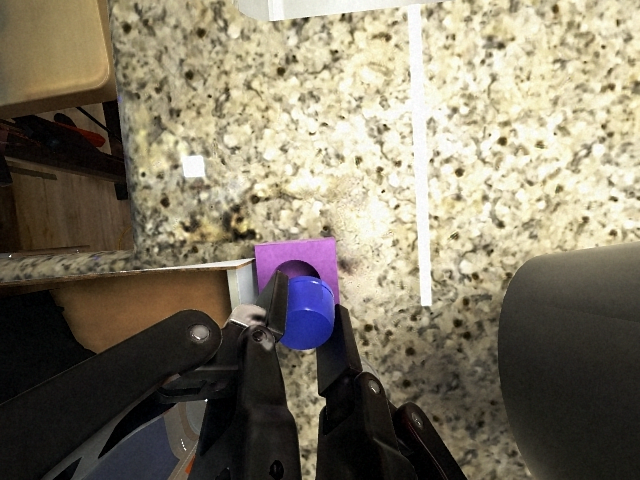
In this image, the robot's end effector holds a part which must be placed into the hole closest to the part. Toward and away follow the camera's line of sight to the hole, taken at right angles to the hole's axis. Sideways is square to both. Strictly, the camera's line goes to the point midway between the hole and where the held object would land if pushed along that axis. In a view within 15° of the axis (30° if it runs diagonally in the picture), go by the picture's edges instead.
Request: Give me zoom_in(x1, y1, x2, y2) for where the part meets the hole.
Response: zoom_in(260, 240, 390, 370)
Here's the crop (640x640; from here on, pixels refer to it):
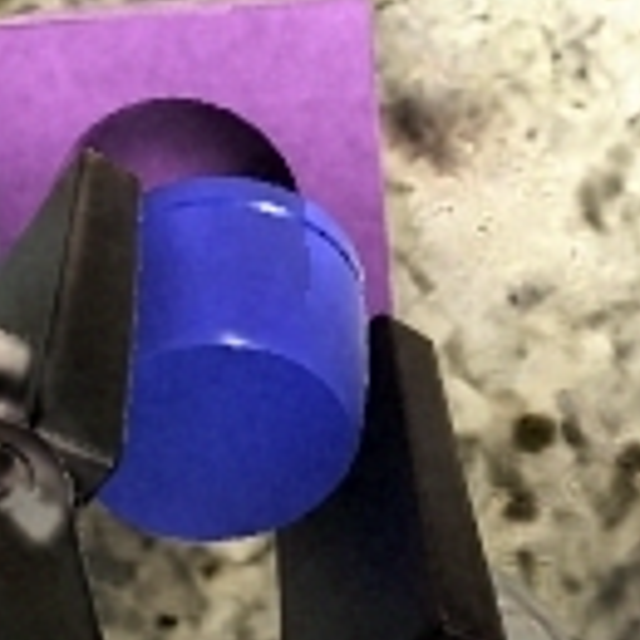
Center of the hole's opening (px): (174,223)
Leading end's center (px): (217,290)
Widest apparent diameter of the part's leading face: 292 px
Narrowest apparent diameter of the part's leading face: 225 px
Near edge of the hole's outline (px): (224,106)
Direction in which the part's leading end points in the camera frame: [-0.06, -0.43, 0.90]
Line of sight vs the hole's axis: 17.2°
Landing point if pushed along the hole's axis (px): (233,240)
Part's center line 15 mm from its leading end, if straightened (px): (200,342)
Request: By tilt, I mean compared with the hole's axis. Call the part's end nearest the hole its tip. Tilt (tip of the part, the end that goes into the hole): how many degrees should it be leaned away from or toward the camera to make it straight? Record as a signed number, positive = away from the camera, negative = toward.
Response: 18.5°
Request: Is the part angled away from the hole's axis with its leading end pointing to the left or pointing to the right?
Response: Left
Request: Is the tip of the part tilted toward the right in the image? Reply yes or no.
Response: no
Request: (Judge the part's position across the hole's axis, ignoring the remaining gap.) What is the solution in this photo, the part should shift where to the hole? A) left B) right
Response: A
